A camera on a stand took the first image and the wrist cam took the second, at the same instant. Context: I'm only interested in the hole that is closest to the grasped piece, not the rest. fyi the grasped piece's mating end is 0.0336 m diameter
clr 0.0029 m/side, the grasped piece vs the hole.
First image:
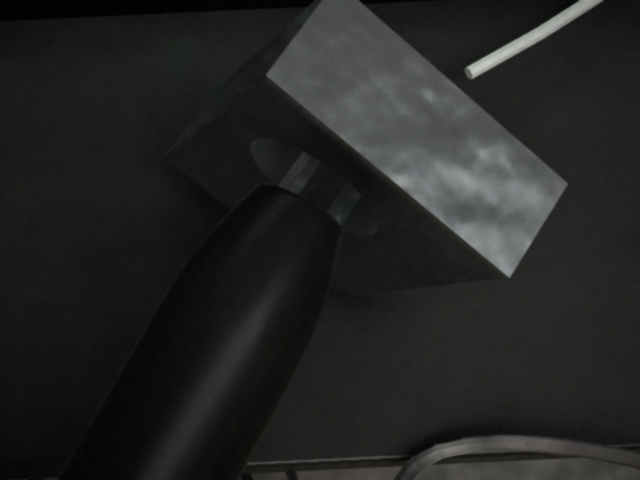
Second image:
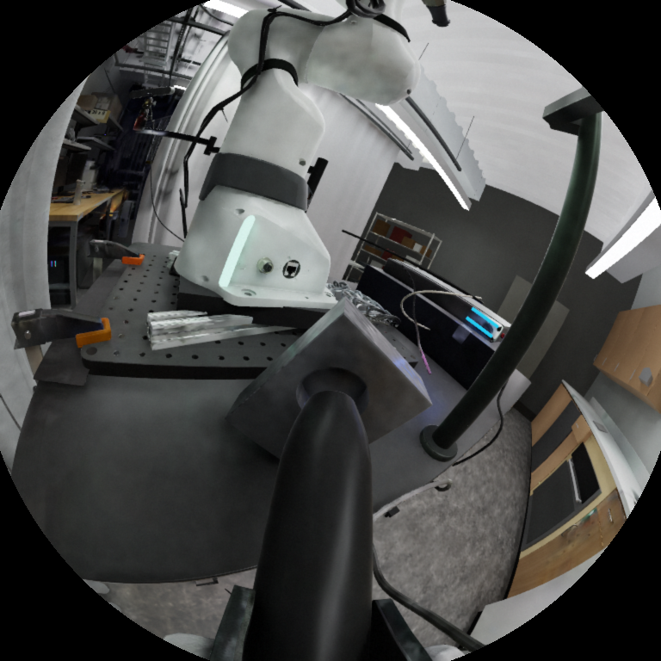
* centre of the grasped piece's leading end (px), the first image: [302, 204]
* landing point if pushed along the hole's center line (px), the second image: [332, 398]
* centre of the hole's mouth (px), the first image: [313, 188]
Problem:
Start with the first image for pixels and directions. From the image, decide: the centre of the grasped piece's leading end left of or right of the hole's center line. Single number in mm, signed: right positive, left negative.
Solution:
+0.1
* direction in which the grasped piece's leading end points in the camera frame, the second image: [0.08, -0.54, 0.84]
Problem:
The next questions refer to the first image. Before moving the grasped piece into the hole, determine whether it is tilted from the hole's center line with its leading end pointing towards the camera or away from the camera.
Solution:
towards
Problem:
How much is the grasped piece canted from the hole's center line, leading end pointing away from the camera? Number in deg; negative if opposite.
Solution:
-8
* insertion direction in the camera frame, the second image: [0.08, -0.38, 0.92]
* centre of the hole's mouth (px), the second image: [332, 398]
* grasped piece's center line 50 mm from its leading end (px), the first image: [205, 375]
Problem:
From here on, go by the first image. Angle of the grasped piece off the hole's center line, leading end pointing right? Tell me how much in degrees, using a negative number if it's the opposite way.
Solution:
-6
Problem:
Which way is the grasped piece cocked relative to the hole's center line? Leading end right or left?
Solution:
left
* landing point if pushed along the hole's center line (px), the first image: [313, 188]
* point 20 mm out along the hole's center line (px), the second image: [329, 424]
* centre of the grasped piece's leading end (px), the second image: [331, 404]
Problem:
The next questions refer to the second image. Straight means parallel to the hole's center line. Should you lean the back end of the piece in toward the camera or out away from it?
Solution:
toward
